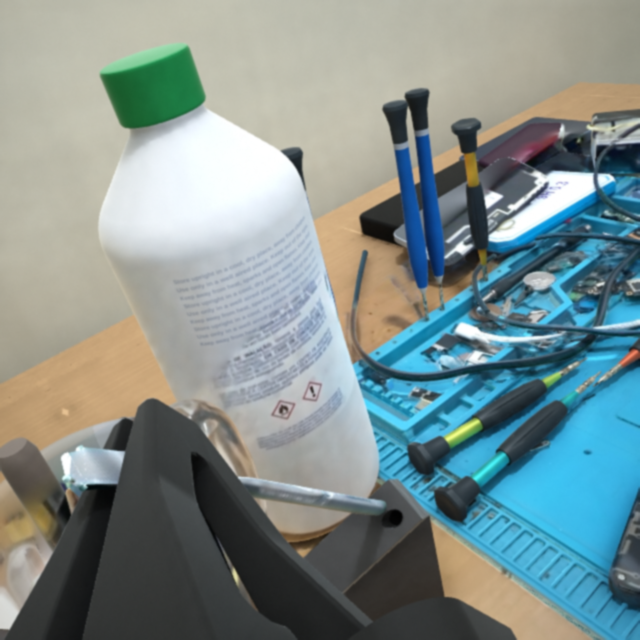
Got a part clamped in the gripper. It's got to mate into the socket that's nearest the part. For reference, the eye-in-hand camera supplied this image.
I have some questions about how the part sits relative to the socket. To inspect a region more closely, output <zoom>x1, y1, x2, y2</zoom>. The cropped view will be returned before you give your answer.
<zoom>320, 460, 420, 560</zoom>
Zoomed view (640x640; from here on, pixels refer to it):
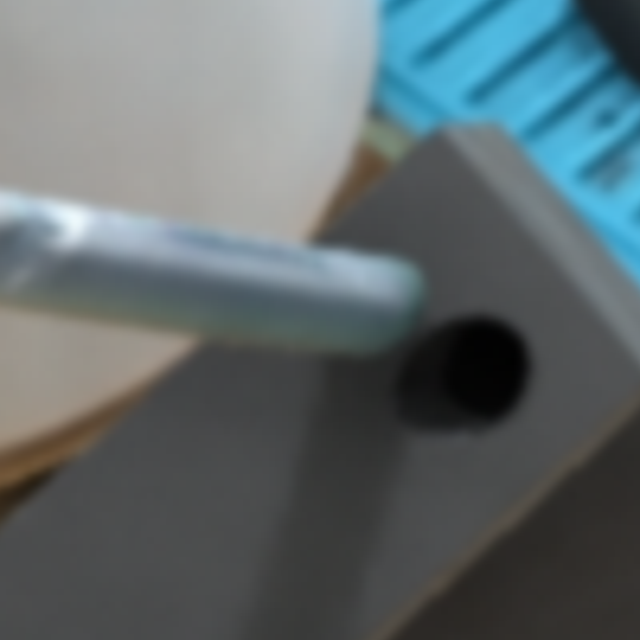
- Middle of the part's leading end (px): (389, 309)
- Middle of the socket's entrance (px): (461, 378)
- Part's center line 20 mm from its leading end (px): (262, 287)
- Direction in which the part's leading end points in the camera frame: [0.40, 0.31, 0.86]
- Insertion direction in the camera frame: [0.26, 0.22, 0.94]
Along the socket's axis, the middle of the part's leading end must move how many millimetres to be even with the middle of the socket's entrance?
Can't tell exactly when looking along the axis: roughly 0 to 10 mm. A side view would help.
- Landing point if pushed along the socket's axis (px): (391, 309)
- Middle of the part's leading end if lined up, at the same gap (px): (460, 379)
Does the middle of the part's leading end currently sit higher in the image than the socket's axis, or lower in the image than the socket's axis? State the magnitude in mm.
3.6 mm higher
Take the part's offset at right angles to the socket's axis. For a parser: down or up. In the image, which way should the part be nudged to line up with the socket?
down
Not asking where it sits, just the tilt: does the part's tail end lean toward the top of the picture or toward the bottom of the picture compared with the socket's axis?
Up
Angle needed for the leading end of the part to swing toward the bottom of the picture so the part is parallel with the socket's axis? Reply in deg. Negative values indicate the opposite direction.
-5.6
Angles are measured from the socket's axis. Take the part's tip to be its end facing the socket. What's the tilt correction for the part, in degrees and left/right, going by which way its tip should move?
8.6° left
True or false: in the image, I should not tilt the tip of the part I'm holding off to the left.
False
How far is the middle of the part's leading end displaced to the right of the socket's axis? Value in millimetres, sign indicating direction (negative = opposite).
-3.8
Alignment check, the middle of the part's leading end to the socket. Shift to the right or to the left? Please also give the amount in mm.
3.8 mm right
